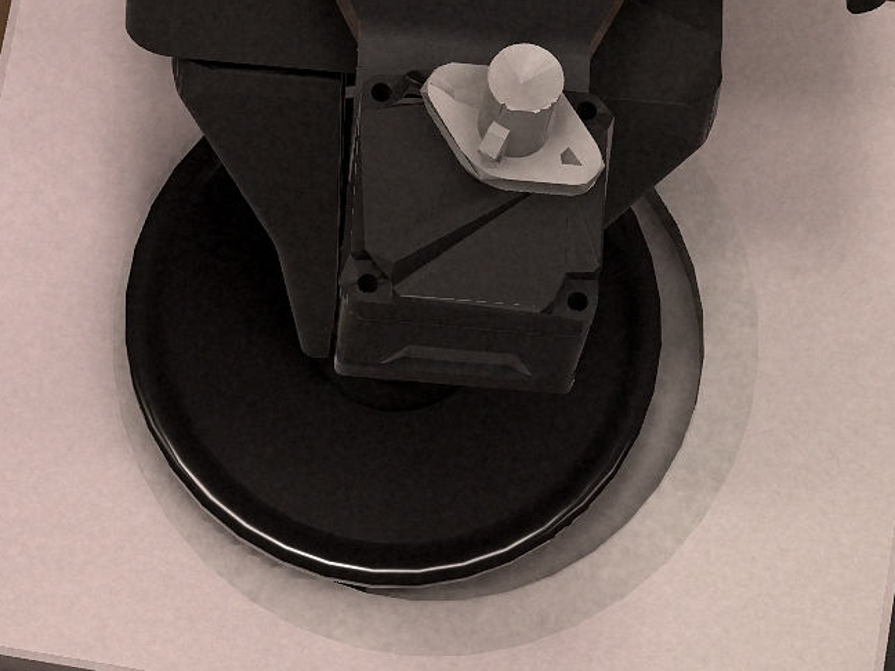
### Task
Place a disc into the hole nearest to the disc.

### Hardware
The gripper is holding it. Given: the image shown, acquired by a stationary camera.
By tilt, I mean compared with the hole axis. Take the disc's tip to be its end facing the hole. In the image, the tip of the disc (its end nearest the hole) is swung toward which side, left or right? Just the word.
left
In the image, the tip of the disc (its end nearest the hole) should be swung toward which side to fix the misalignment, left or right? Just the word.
right
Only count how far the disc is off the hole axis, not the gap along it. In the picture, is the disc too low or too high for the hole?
It's too high in the picture.
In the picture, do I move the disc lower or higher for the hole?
Move it lower in the picture.
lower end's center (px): [393, 324]
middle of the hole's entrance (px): [436, 335]
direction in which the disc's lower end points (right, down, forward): [-0.10, 0.23, 0.97]
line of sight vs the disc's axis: 13.9 degrees
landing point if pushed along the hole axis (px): [394, 330]
